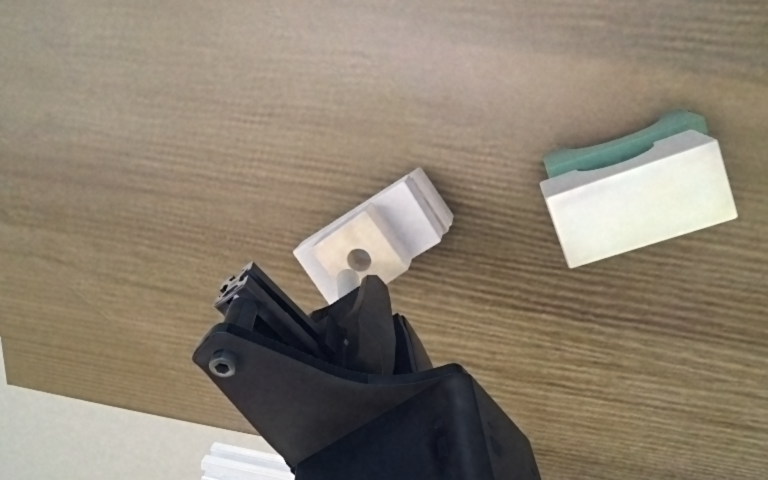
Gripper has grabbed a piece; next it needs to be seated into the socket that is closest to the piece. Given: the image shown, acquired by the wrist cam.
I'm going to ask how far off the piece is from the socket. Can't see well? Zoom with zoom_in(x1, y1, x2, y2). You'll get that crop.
zoom_in(290, 220, 390, 320)
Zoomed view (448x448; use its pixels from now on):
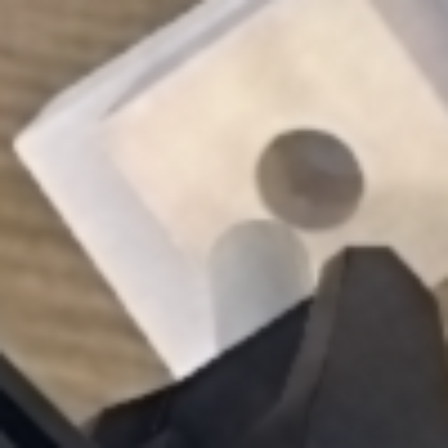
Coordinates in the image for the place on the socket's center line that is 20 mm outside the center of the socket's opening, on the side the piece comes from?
[257, 263]
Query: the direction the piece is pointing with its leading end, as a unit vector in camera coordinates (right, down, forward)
[-0.13, -0.38, 0.91]
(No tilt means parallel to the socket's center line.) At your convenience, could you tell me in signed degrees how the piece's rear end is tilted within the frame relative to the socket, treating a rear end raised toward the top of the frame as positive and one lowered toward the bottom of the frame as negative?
-4°
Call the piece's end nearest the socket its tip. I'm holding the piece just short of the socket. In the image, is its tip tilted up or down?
Up
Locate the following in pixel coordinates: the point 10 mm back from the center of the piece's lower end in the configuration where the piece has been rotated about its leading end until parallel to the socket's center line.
[229, 311]
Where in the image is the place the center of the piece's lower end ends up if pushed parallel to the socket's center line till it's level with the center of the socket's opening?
[299, 199]
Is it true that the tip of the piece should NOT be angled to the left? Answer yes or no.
yes
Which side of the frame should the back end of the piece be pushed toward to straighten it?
Left
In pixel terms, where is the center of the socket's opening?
[309, 181]
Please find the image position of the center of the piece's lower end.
[258, 265]
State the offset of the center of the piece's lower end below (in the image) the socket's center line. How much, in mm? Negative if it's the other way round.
1.8
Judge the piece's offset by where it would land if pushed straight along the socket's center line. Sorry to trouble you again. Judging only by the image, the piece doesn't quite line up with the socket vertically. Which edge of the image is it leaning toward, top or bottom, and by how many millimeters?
Bottom, 1.8 mm
